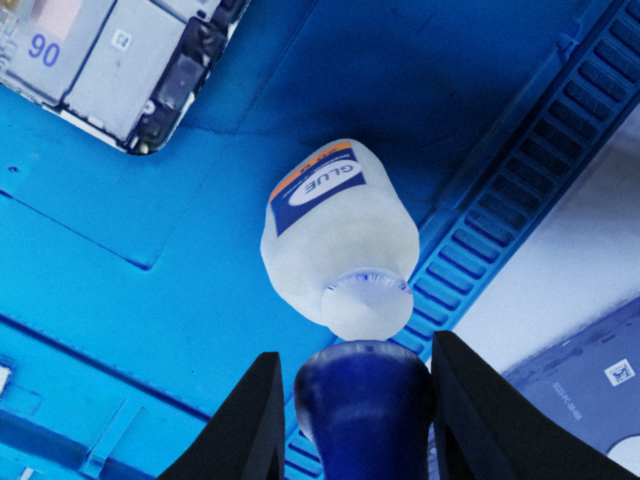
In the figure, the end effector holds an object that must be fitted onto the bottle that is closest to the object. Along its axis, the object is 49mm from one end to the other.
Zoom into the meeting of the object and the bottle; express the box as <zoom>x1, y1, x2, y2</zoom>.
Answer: <zoom>210, 170, 520, 480</zoom>
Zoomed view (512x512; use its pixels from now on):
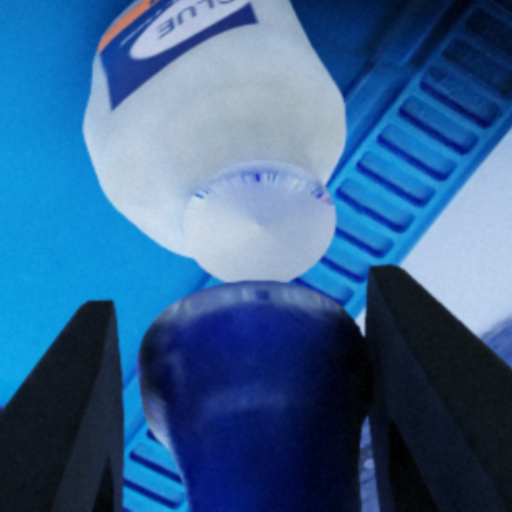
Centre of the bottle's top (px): [259, 226]
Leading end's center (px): [250, 357]
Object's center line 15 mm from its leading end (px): [269, 480]
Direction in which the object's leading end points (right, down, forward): [-0.06, -0.55, 0.83]
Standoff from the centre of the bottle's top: 21.4 mm
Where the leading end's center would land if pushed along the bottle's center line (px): [229, 250]

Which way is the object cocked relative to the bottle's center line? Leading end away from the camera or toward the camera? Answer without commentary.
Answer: Toward

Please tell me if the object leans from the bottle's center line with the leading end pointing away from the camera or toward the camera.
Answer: Toward

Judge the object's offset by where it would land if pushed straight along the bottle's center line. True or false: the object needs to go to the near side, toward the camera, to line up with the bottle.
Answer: True

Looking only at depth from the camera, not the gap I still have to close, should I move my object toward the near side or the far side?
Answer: Toward the near side.

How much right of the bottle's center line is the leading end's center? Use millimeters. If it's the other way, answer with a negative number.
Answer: -4.0
